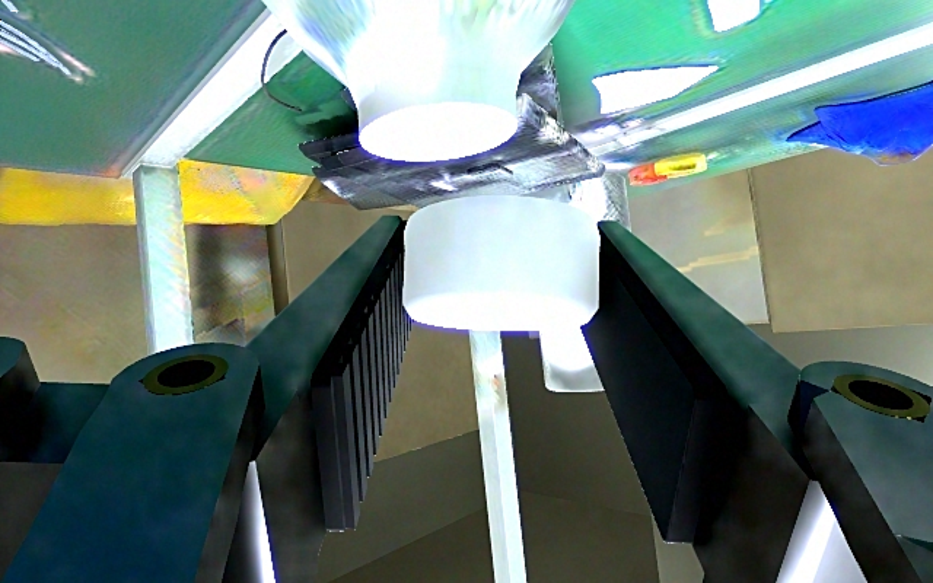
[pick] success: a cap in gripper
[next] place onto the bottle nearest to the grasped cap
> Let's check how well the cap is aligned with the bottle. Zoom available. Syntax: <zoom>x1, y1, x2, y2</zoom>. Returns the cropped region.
<zoom>340, 0, 740, 400</zoom>
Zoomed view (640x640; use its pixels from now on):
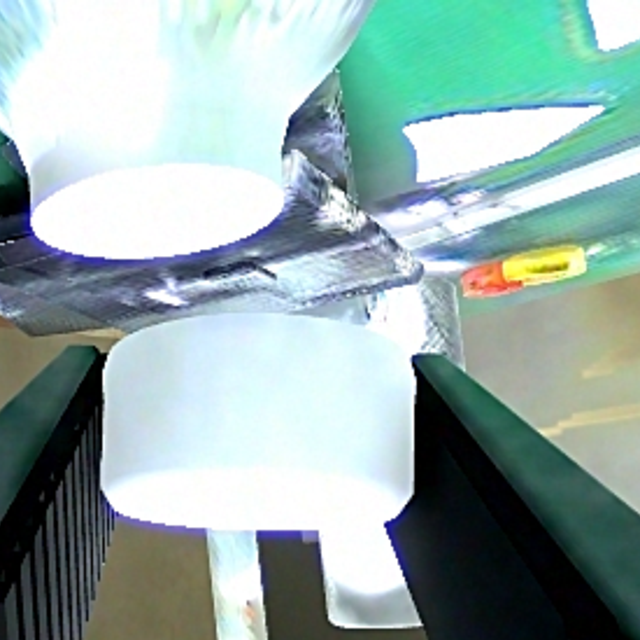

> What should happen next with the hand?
Swing the cap's rear end 7.7° right and 8.3° away from the camera, pivoting on its leading end. Move the cap 9.6 mm left. Then slide it straight on.
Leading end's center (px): (257, 368)
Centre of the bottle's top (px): (158, 217)
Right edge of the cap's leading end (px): (411, 371)
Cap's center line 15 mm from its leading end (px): (254, 495)
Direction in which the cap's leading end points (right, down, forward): [0.03, -0.98, 0.19]
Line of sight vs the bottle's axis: 70.1°
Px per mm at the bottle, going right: 8.4
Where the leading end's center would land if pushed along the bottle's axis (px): (239, 207)
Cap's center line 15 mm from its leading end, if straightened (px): (271, 496)
